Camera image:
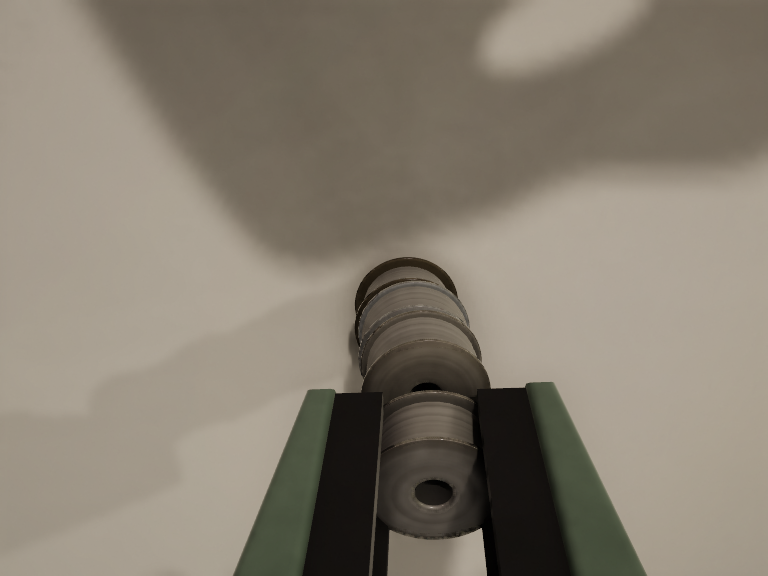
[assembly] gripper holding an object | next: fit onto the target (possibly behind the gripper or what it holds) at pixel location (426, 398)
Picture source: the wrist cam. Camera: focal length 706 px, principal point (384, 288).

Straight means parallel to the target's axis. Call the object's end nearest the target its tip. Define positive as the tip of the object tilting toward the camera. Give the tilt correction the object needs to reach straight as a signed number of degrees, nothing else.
-6

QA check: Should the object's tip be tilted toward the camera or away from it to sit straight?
The tip should be tilted 6° away from the camera.

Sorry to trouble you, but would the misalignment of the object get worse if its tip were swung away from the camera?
No

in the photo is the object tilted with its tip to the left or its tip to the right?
right

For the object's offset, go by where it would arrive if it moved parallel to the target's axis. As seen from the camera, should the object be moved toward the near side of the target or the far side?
near

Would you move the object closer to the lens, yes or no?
Yes
